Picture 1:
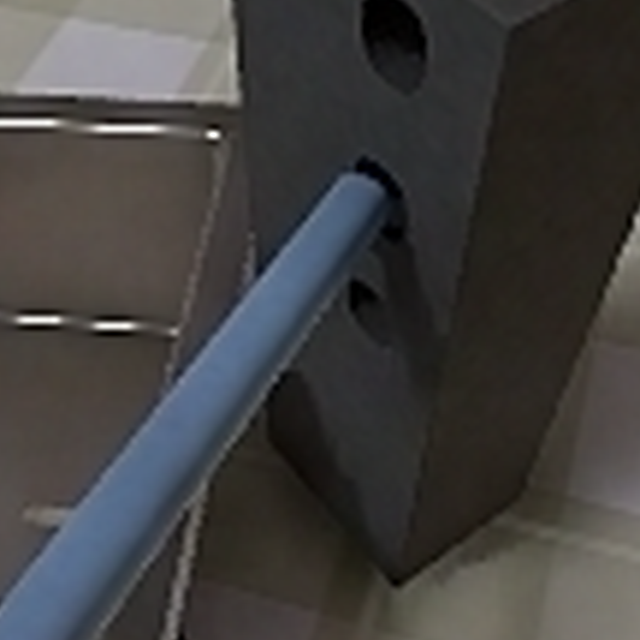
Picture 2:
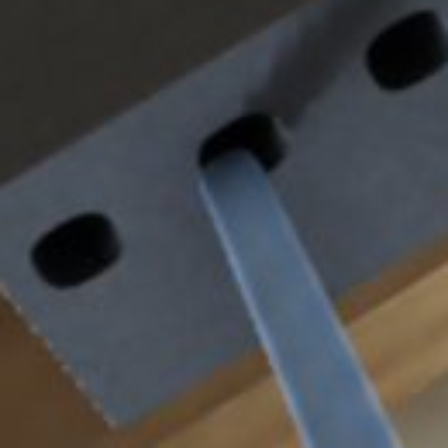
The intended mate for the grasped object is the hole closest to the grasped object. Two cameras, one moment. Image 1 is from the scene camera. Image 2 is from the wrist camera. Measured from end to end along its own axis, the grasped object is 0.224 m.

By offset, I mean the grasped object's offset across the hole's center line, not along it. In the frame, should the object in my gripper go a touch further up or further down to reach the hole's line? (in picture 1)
down
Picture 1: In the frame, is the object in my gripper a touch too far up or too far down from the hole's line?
up
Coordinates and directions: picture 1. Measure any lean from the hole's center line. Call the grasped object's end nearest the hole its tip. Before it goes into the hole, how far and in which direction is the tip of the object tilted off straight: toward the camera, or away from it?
16° away from the camera
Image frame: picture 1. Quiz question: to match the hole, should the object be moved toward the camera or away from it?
Away from it
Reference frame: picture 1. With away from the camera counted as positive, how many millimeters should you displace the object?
1 mm
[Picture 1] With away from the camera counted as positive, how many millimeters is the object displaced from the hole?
-1 mm
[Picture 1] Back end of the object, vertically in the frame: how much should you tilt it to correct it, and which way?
17°, up
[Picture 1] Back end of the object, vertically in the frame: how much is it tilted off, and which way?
17°, down
